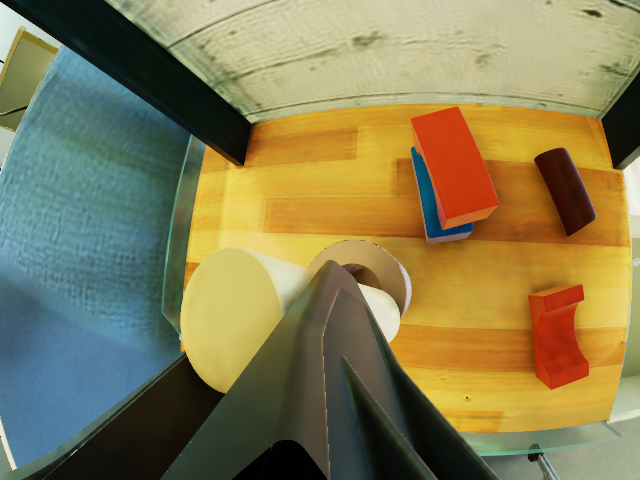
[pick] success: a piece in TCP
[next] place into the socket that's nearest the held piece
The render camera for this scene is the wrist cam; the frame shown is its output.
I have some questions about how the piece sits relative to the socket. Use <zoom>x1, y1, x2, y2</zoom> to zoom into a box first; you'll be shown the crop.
<zoom>230, 170, 510, 450</zoom>
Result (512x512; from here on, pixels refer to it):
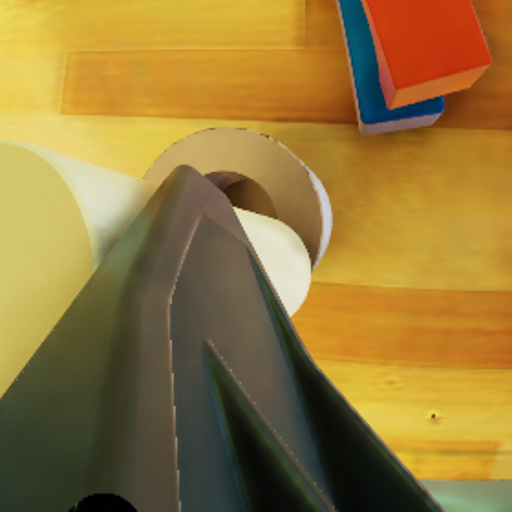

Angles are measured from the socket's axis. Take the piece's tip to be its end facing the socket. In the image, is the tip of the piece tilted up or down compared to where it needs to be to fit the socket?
down

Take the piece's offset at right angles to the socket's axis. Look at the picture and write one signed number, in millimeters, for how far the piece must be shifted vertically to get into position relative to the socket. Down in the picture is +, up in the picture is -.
-12 mm

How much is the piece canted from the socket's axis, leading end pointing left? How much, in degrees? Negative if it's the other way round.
-8

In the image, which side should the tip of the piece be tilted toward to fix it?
Left

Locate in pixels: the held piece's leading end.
(255, 273)

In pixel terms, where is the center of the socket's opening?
(222, 226)

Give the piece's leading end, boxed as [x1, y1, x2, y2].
[203, 216, 311, 329]

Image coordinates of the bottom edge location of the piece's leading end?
(253, 329)

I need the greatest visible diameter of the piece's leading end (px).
113

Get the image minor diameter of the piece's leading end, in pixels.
108

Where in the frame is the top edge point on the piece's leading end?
(257, 216)

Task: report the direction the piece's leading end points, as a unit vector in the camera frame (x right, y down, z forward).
[0.46, 0.24, 0.85]

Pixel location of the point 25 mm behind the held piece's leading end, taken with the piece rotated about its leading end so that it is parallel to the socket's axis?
(233, 287)

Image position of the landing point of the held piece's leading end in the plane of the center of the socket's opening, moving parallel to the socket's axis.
(259, 270)

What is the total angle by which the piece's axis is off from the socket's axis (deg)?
9
